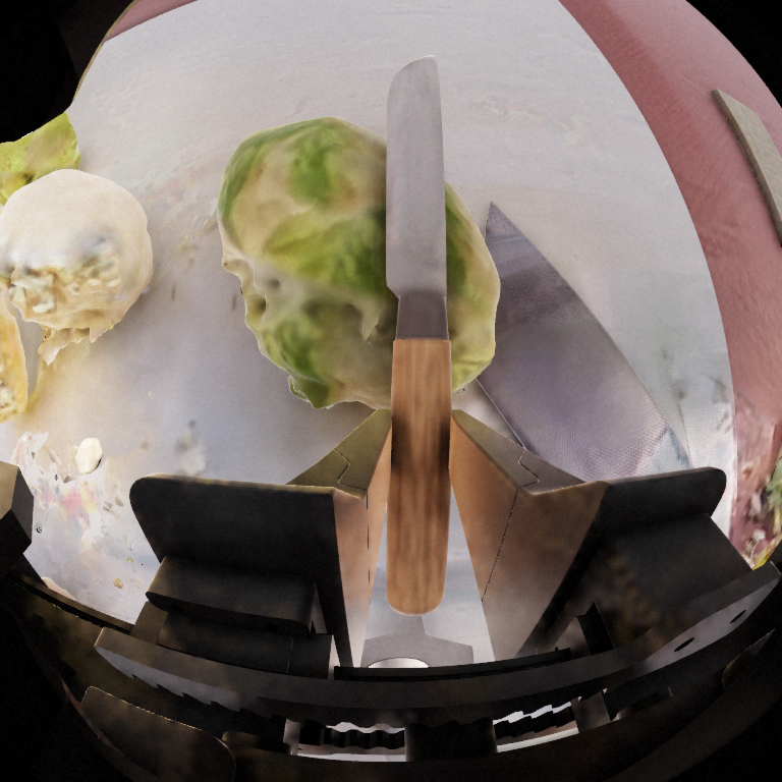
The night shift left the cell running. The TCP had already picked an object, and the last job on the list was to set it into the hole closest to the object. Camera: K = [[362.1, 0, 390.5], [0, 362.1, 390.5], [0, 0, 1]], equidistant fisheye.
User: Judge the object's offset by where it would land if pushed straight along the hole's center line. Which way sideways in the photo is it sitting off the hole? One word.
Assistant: right
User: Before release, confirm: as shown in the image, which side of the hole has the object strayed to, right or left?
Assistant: Right
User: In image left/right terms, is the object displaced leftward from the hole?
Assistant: No
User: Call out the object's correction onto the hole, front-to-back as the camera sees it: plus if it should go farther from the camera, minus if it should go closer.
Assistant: -10.1 mm
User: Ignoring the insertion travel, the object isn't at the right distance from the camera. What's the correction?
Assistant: Bring it closer to the camera.
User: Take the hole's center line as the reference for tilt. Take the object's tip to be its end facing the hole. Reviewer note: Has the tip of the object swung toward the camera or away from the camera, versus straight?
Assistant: The tip has swung 15° away from the camera.
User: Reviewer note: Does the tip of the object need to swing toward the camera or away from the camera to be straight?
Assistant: The tip needs to swing 15° toward the camera.
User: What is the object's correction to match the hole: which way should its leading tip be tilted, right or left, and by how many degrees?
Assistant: Right, 5 degrees
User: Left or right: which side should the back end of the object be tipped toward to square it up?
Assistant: Left
